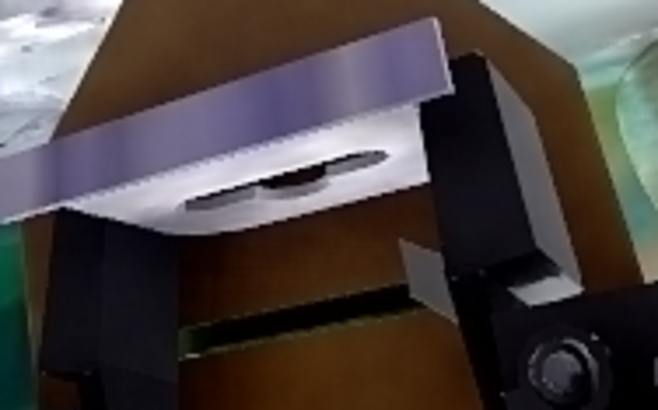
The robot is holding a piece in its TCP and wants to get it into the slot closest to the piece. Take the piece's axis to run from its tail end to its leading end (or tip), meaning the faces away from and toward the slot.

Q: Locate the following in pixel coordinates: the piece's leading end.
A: (332, 200)

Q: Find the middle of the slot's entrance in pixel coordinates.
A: (316, 316)

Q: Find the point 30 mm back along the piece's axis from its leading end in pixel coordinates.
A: (195, 141)

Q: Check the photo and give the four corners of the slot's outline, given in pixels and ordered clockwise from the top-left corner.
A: (167, 332), (469, 269), (476, 298), (171, 360)

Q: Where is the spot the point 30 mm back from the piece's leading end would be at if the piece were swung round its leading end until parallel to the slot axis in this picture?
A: (274, 183)

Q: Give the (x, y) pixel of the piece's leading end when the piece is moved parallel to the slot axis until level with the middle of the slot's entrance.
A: (355, 207)

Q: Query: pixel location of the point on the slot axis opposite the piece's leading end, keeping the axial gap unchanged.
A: (287, 325)

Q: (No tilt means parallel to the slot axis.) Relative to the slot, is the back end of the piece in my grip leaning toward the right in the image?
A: No

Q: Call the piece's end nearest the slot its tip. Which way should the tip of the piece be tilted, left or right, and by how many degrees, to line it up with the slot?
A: Left, 15.4 degrees

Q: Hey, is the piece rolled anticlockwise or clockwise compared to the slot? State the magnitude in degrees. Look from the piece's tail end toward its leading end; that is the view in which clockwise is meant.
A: clockwise, 0.8°

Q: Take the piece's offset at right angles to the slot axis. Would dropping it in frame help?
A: Yes

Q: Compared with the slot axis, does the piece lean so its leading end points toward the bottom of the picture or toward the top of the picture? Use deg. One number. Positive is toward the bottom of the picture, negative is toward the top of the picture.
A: 7.8

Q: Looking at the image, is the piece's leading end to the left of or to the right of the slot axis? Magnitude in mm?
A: right, 5.7 mm

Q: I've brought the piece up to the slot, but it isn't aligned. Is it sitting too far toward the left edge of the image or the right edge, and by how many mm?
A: The right edge, 5.7 mm
